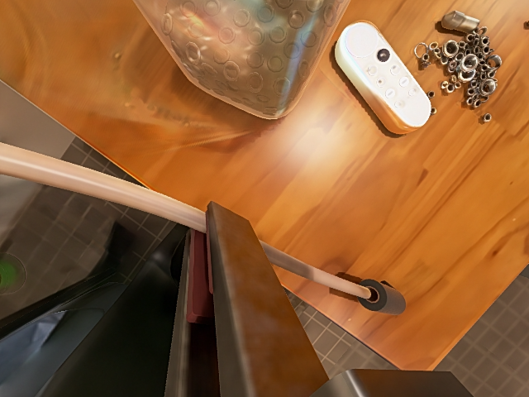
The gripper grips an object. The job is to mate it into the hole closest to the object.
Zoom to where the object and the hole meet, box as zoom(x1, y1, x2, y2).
zoom(320, 240, 420, 340)
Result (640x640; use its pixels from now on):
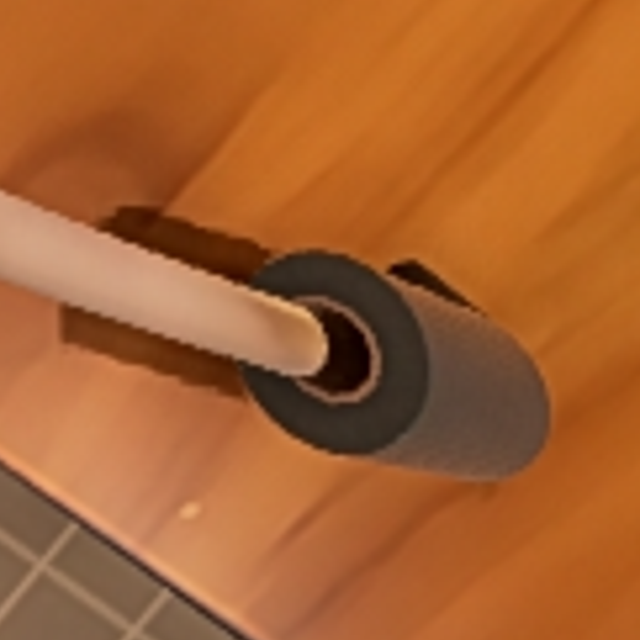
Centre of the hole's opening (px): (325, 348)
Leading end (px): (293, 339)
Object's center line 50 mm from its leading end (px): (78, 268)
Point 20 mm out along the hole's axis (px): (264, 328)
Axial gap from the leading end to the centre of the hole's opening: 16.0 mm
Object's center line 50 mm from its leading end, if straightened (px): (104, 279)
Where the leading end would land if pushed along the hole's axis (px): (340, 354)
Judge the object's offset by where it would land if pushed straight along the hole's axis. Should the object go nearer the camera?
No
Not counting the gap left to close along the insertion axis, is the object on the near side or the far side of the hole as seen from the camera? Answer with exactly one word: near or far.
near
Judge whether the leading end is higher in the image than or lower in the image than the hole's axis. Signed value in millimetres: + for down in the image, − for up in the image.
+0.2
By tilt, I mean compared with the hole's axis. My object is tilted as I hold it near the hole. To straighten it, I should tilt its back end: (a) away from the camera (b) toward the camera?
b
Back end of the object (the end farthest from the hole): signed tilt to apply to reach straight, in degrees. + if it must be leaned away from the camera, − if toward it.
-4°
